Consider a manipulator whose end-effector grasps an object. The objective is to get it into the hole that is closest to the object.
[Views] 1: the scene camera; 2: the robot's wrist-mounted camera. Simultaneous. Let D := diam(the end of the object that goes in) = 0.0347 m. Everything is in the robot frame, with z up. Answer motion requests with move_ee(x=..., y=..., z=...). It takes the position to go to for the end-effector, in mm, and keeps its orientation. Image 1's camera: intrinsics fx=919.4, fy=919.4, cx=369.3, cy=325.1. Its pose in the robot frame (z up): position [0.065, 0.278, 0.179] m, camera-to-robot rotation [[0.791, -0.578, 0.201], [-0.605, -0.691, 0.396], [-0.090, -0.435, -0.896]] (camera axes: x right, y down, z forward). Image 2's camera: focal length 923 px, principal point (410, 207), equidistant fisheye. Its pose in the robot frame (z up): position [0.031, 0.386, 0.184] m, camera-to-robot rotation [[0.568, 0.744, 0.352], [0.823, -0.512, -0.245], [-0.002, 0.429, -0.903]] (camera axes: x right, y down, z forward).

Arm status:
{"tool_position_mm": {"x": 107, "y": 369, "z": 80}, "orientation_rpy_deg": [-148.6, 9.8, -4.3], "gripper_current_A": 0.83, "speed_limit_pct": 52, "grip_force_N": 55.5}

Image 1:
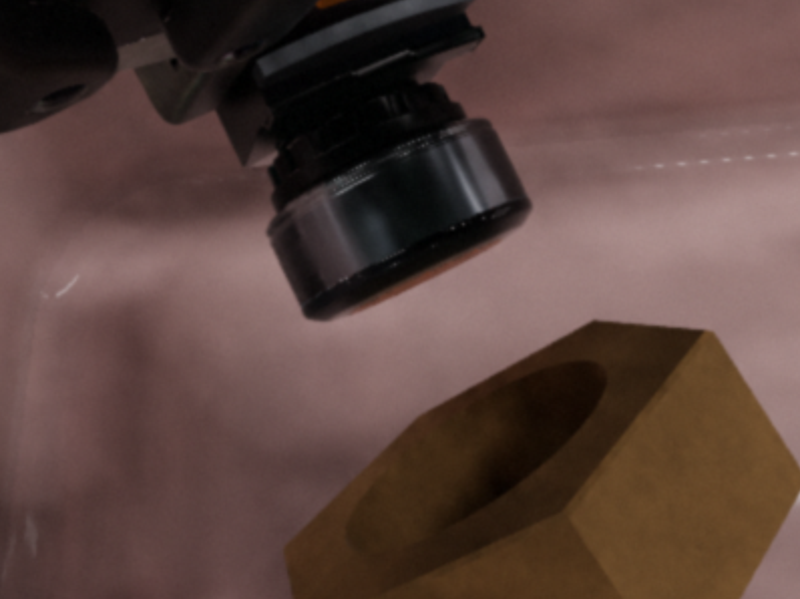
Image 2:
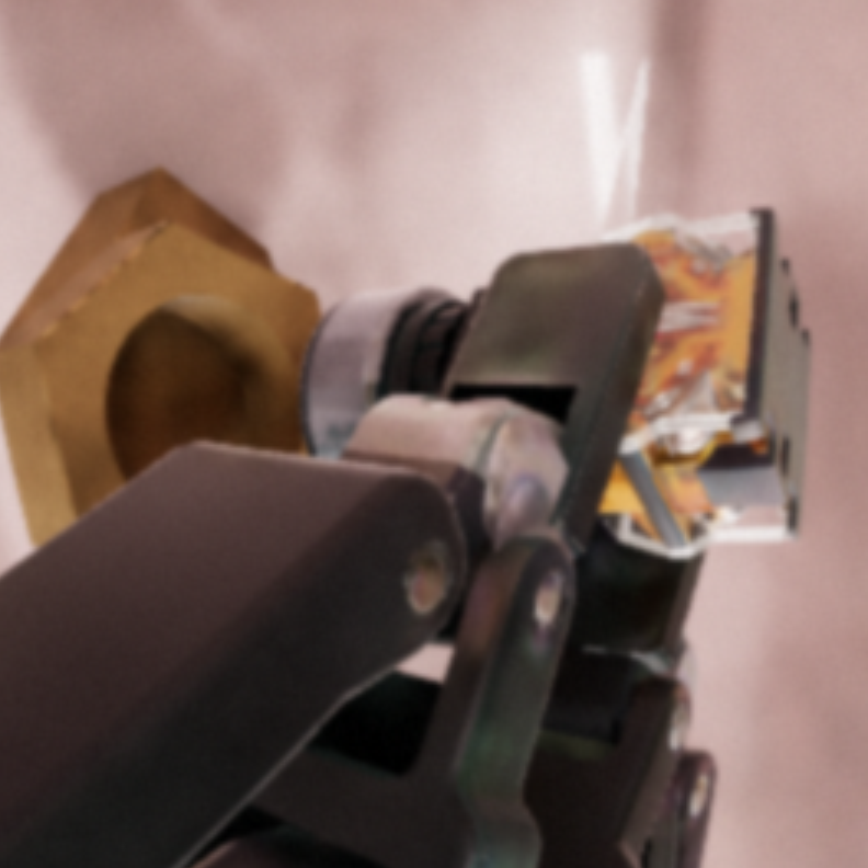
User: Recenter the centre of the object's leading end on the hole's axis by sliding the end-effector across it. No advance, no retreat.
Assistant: move_ee(x=96, y=364, z=89)

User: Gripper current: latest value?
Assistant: 0.83 A

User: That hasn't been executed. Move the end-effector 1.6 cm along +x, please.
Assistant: move_ee(x=123, y=369, z=80)
